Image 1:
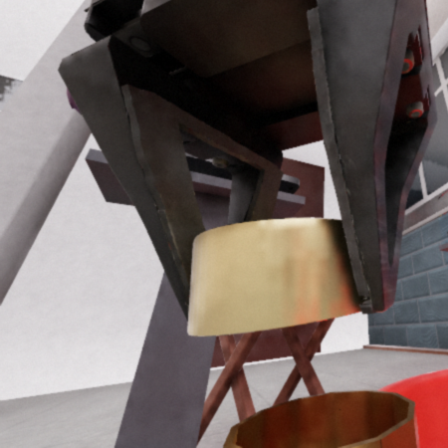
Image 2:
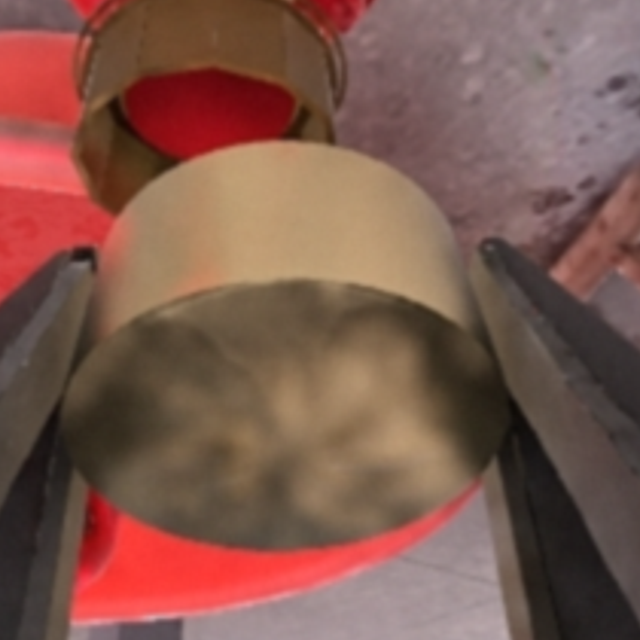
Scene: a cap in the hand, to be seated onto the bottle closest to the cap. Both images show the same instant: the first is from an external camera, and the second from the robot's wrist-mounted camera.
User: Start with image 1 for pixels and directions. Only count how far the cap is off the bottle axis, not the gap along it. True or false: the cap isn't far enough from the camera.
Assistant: False
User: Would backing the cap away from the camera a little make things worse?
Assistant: Yes
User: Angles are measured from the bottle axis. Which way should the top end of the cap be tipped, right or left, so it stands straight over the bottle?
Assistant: It should be tipped right.
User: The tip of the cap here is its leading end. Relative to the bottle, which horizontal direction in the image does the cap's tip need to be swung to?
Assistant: Left
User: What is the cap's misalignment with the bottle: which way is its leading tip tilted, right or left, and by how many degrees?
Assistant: Right, 4.3 degrees
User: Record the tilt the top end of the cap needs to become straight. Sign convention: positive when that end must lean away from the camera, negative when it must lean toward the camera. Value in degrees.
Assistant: 7.3°
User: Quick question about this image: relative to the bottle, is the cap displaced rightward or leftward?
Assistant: It's displaced leftward.
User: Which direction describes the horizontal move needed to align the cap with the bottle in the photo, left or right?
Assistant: Right
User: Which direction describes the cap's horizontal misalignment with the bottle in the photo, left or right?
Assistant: Left
